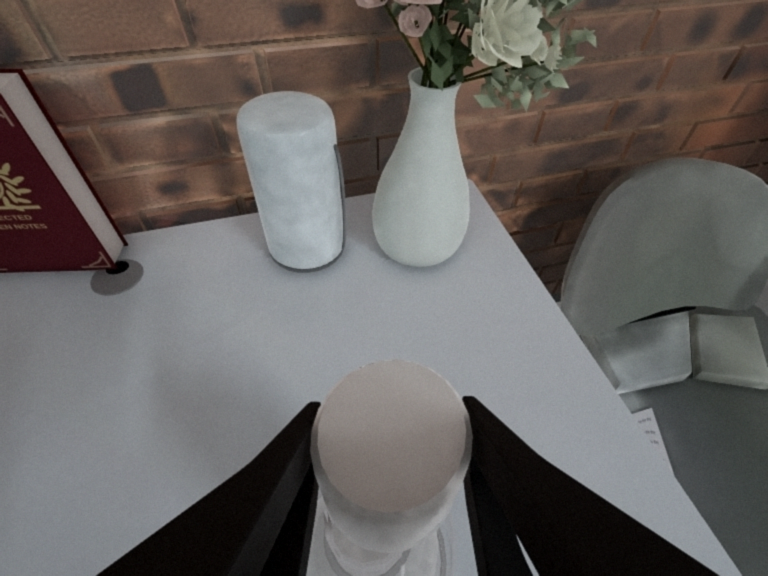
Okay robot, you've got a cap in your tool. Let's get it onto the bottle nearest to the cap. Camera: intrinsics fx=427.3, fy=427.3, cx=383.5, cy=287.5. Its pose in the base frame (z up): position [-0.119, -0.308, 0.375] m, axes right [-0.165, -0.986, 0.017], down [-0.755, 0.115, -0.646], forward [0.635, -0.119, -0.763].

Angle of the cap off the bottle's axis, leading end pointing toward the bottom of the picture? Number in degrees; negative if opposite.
0.0
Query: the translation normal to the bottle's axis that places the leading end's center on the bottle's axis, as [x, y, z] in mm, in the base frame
[2.0, 6.5, 0.0]
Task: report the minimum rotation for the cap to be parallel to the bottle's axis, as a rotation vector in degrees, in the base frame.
[1, 0, 0]
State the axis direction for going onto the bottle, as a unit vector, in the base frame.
[0.00, 0.00, -1.00]
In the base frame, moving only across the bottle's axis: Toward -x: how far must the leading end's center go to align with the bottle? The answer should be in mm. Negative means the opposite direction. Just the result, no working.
-2
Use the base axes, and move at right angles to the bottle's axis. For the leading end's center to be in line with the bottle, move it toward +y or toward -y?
+y
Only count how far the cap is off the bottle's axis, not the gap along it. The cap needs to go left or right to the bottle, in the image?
Left
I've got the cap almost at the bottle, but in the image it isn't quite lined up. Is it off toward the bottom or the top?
bottom
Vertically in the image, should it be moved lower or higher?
Higher
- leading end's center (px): (390, 471)
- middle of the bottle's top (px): (367, 515)
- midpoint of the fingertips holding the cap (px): (391, 418)
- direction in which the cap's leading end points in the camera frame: [0.00, 0.65, 0.76]
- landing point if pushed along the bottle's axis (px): (386, 517)
